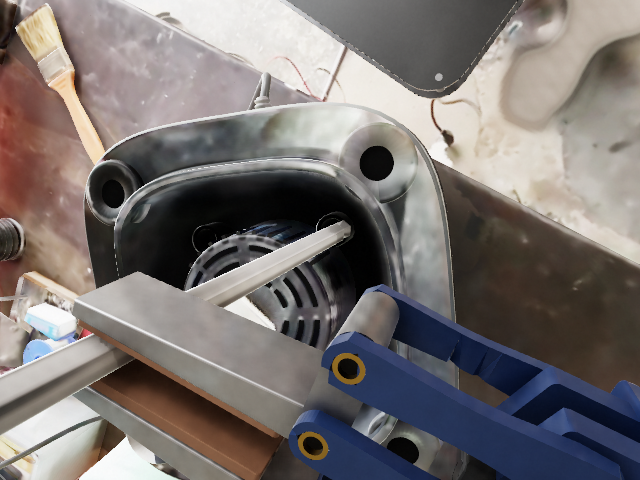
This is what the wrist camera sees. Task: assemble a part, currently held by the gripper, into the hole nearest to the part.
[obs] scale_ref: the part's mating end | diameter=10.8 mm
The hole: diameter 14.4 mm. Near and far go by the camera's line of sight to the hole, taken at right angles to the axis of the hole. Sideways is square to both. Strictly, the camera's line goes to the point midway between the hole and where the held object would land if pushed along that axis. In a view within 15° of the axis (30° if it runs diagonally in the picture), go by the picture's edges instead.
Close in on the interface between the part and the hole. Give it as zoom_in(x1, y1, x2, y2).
zoom_in(300, 200, 400, 300)
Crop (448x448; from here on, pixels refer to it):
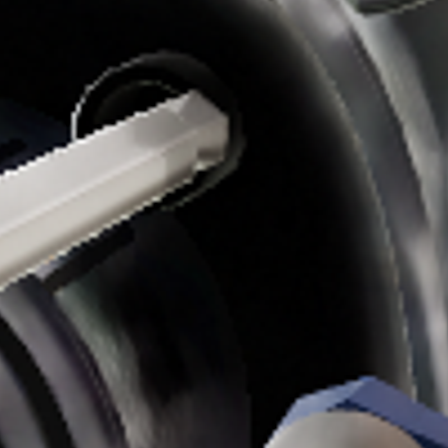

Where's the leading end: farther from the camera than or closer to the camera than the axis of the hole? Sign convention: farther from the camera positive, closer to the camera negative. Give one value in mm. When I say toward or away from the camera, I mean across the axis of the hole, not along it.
-8.1

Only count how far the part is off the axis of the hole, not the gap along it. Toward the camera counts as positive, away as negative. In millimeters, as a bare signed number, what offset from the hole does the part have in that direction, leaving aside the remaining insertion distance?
8.1

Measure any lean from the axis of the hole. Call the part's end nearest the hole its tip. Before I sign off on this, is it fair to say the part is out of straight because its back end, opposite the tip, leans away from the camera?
Yes

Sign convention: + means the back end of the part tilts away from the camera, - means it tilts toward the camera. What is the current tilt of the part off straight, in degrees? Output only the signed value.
+7
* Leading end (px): (201, 127)
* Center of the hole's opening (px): (143, 138)
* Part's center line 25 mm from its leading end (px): (131, 162)
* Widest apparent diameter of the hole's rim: 116 px
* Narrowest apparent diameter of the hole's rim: 110 px
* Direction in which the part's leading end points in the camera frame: [0.38, -0.19, 0.91]
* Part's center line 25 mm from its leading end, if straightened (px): (153, 153)
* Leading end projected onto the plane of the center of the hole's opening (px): (204, 126)
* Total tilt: 7 degrees
